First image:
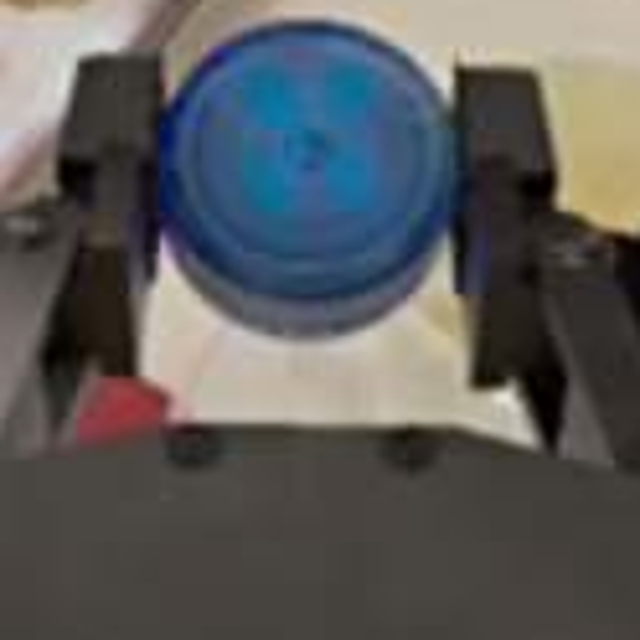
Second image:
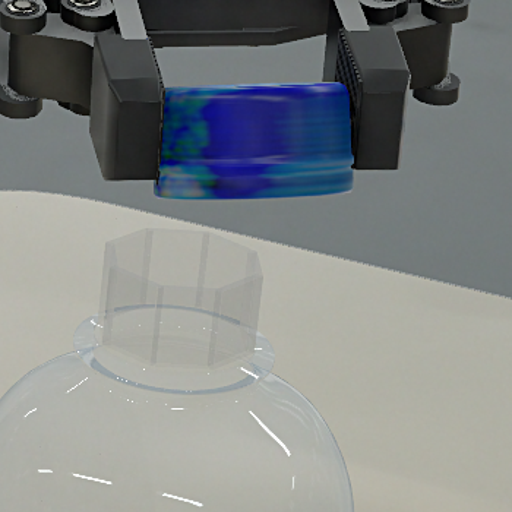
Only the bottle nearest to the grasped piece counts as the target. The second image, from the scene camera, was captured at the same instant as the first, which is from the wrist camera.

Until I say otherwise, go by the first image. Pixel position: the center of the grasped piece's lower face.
(304, 205)
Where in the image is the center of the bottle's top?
(394, 283)
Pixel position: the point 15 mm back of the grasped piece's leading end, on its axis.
(308, 157)
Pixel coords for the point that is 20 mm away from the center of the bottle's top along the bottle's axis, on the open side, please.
(392, 171)
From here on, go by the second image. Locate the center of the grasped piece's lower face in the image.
(253, 194)
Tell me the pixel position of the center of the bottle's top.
(183, 259)
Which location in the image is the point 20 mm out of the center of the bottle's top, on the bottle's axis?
(196, 141)
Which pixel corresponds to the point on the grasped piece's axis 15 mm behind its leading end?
(250, 98)
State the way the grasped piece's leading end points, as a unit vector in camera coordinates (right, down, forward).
[0.03, 1.00, 0.07]
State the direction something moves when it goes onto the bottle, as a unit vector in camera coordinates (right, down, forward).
[-0.10, 0.92, 0.39]
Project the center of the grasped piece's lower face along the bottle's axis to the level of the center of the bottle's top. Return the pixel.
(245, 266)
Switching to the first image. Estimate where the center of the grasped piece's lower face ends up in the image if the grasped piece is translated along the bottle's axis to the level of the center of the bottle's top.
(309, 272)
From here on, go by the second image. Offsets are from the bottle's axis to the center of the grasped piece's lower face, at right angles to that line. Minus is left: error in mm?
10 mm
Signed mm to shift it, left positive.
10 mm
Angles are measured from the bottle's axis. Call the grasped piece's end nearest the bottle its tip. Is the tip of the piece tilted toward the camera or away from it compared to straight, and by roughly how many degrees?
Toward the camera, 19°
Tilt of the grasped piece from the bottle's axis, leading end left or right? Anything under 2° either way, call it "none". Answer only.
Right
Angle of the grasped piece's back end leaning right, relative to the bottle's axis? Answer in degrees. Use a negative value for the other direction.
-8
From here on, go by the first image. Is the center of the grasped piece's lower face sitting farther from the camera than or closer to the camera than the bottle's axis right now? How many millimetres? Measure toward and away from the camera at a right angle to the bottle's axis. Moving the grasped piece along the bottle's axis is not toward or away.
Farther, 2 mm
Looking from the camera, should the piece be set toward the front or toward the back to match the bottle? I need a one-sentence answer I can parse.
It should be set toward the front.
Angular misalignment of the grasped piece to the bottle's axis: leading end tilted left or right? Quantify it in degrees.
Left, 4°
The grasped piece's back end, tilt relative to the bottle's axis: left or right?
Right
